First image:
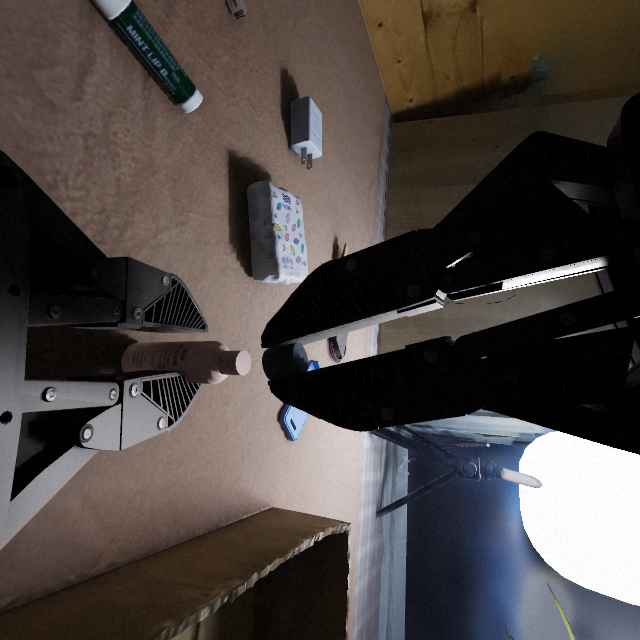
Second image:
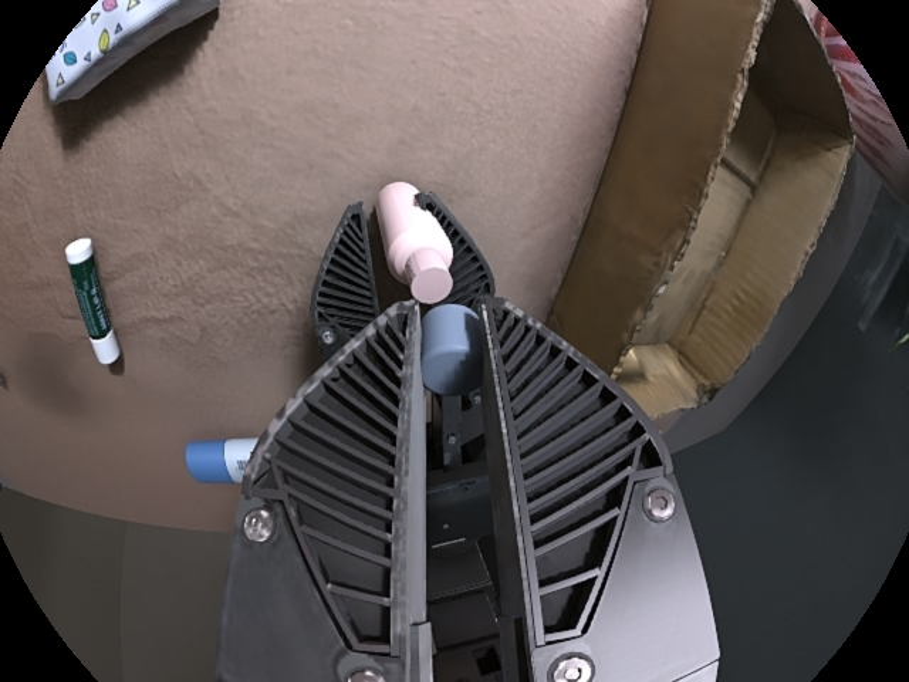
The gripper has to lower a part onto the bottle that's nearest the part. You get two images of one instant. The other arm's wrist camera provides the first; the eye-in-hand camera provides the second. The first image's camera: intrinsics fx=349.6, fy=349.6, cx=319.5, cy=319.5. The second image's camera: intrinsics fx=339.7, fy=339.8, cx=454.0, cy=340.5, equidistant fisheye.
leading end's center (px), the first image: (271, 365)
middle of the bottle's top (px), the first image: (243, 362)
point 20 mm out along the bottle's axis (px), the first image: (280, 363)
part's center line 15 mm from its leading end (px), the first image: (300, 357)
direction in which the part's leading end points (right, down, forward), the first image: [-0.89, 0.26, 0.37]
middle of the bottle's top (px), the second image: (432, 286)
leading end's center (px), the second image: (450, 328)
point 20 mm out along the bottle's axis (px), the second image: (451, 333)
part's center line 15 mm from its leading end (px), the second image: (453, 374)
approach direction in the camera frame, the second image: [-0.26, -0.66, 0.71]
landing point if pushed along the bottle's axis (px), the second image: (435, 291)
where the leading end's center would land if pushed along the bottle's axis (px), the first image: (241, 364)
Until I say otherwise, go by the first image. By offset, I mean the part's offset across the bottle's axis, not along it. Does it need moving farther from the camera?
Yes.
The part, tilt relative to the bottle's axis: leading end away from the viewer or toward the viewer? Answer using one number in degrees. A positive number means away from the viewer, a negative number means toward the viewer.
-1
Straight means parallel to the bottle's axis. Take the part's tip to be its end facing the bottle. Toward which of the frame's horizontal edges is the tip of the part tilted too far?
Toward the bottom edge
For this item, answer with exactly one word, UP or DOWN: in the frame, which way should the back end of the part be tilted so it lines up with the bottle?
DOWN
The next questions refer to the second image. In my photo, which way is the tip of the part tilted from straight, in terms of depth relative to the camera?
Away from the camera
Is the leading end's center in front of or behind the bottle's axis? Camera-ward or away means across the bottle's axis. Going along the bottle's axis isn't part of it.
behind
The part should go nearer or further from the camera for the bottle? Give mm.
Nearer, 2 mm.
